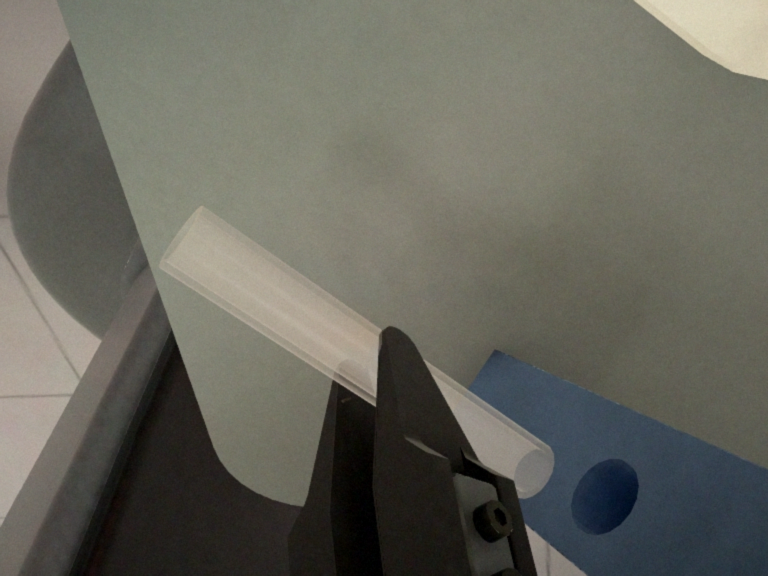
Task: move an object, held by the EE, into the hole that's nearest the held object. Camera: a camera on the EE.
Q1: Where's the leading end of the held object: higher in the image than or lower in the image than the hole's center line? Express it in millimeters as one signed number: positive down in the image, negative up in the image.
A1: 4.5

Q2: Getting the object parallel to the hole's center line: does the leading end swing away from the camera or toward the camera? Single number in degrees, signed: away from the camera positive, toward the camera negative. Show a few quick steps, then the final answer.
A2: Leading end at (531, 470)
50 mm back along its center line: (351, 350)
If it were straight, that would be at (353, 346)
The difference has a component of 0.8 px toward the camera
At about 1.93 px/mm, that's 0.8 / 1.93 = 0.4 mm
Its tail end leans asin(0.4 / 50) = 0° that way
Final answer: 0

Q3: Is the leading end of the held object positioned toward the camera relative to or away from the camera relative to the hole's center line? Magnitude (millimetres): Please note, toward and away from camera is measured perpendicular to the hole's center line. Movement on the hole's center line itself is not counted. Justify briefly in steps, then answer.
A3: Leading end at (531, 470), hole at (603, 495)
Gap along the axis ≈ 15.0 mm
Pushed straight in, it lands at (576, 502)
Its miss has a component of 18.7 px away from the camera
Scale that way ≈ 3.29 px/mm
Offset = 18.7 / 3.29 = 5.7 mm
Final answer: Away, 5.7 mm

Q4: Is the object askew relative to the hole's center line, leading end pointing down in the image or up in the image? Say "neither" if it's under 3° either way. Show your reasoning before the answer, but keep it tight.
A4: Leading end at (531, 470)
50 mm back along its center line: (351, 350)
If it were straight, that would be at (353, 346)
The difference has a component of 4.5 px down in the image
At about 5.27 px/mm, that's 4.5 / 5.27 = 0.9 mm
Its tail end leans asin(0.9 / 50) = 1° that way, so its leading end points up in the image
Final answer: neither

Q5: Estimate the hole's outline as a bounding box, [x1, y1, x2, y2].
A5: [571, 458, 638, 535]

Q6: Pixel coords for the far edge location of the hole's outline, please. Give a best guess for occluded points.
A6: (579, 479)

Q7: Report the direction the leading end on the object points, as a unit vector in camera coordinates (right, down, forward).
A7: [0.76, 0.55, 0.36]

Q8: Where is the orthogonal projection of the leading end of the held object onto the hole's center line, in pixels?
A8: (557, 462)
